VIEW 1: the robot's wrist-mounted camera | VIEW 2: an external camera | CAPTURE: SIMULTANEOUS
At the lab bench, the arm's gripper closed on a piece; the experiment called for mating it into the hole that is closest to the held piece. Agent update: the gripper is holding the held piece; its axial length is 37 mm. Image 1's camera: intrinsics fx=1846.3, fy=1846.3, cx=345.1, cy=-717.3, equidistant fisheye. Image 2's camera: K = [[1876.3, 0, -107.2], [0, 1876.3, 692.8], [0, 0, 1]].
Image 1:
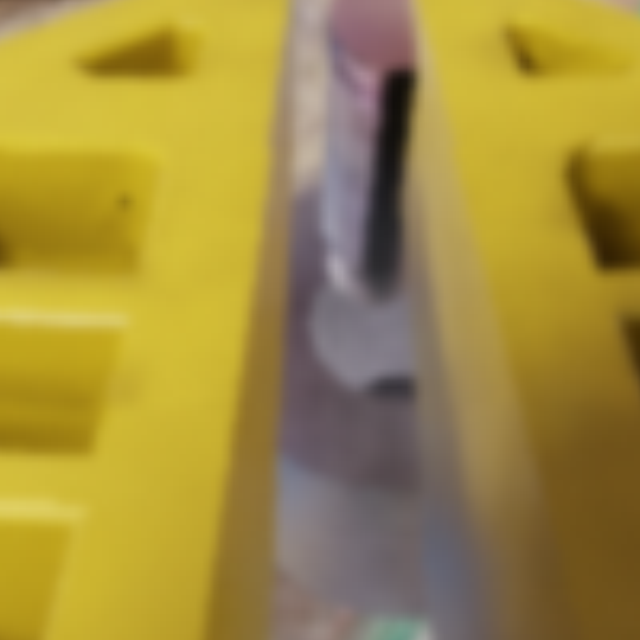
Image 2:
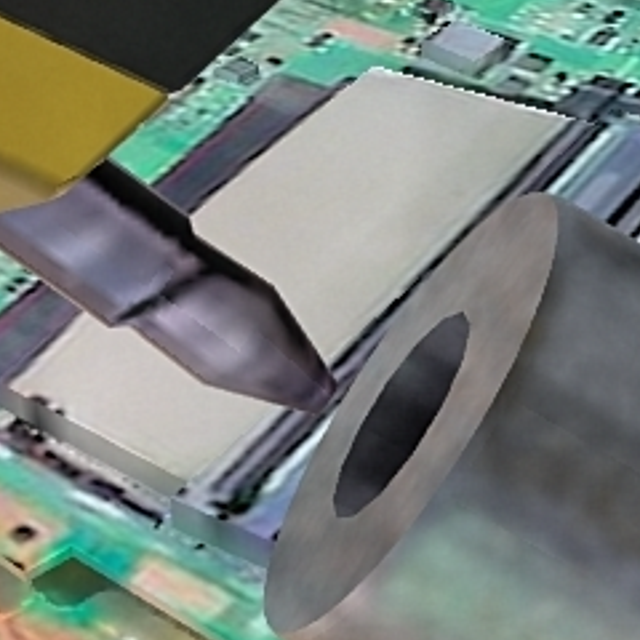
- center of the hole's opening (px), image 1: x=400, y=320
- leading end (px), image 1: x=373, y=295
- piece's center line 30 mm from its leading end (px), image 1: x=392, y=78
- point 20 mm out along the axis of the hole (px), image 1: x=393, y=174
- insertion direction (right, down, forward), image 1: [0.04, 0.85, 0.52]
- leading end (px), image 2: x=325, y=398
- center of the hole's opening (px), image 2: x=399, y=416
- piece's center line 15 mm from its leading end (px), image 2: x=83, y=224
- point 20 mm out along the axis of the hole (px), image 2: x=58, y=222
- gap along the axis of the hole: 4.0 mm
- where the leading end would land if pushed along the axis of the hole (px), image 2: x=393, y=437
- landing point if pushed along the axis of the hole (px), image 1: x=375, y=321
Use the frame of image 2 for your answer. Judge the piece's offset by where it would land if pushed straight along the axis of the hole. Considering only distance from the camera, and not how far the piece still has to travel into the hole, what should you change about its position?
Move it farther from the camera
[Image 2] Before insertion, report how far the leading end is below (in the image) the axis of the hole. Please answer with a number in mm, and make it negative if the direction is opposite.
+1.0
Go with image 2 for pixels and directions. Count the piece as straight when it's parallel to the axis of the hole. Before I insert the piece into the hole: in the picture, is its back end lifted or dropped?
Lifted
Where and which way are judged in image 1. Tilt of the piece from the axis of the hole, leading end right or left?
left
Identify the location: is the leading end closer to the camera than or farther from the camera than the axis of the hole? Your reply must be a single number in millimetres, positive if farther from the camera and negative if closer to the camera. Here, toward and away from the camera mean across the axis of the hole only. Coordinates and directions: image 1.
+0.1
